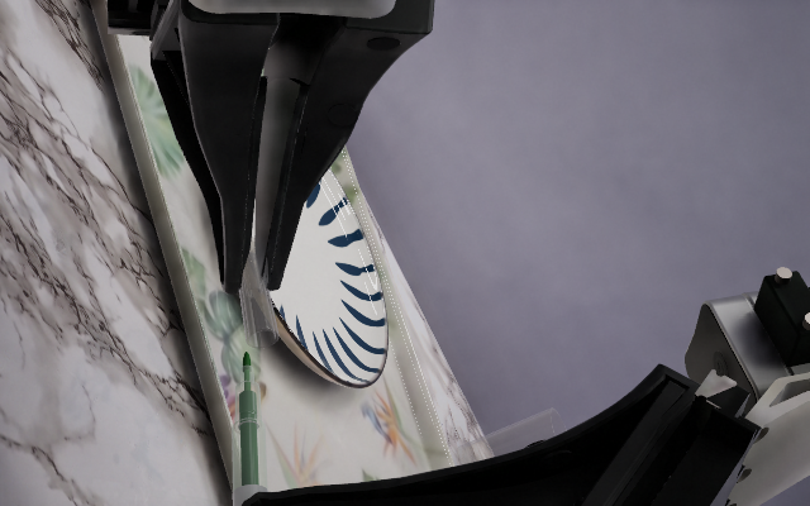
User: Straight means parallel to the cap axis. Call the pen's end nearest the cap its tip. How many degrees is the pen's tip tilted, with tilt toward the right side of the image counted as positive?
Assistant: 5.8°

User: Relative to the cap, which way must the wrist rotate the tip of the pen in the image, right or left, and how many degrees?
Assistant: Left, 5.8 degrees

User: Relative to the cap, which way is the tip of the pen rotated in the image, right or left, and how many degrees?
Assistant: Right, 5.8 degrees

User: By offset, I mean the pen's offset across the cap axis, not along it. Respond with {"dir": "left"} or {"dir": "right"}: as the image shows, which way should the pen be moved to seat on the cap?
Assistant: {"dir": "right"}

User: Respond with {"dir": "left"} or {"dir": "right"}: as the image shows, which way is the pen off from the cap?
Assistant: {"dir": "left"}

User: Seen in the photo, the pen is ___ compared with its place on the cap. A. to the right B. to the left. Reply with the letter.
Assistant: B
